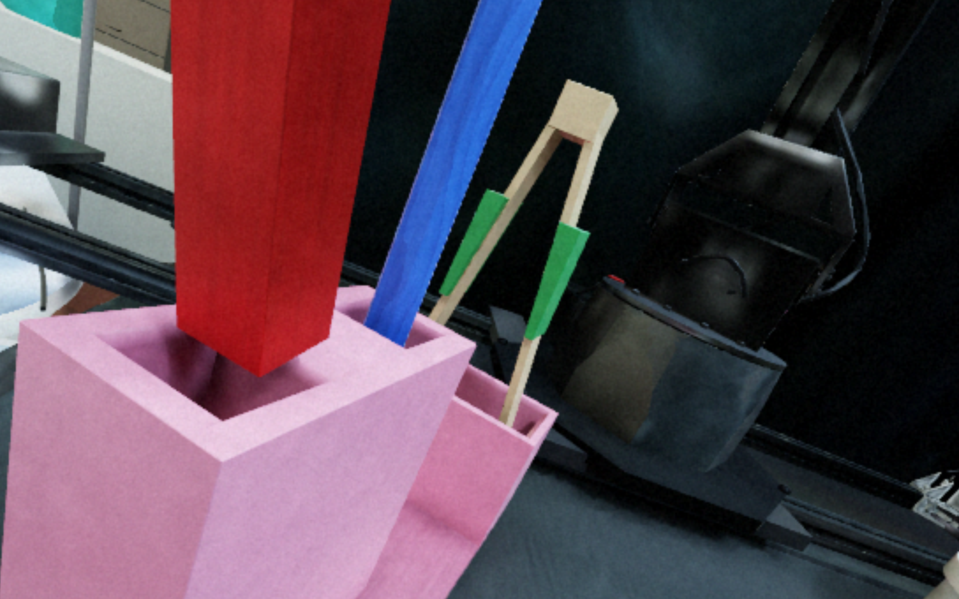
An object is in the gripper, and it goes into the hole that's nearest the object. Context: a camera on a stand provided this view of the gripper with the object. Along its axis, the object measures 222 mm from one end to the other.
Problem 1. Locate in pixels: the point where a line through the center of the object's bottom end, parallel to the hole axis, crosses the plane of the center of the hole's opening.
[248, 361]

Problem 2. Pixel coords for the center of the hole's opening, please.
[223, 359]

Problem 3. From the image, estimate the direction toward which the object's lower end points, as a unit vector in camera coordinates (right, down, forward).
[-0.27, 0.76, 0.59]

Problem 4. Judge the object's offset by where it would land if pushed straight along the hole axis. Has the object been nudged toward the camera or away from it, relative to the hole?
Away from it

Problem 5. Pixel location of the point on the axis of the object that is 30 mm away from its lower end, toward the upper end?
[275, 110]

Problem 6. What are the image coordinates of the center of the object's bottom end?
[256, 333]

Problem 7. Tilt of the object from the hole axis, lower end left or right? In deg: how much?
Right, 8°

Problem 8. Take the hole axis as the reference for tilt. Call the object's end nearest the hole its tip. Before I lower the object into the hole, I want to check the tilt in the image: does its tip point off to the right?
Yes

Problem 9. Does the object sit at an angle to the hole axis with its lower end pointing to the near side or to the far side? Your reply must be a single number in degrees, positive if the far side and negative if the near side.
11

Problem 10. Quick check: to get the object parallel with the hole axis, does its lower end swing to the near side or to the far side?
Near side

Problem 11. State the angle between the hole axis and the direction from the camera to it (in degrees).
63°

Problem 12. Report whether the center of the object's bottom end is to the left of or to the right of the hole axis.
Right
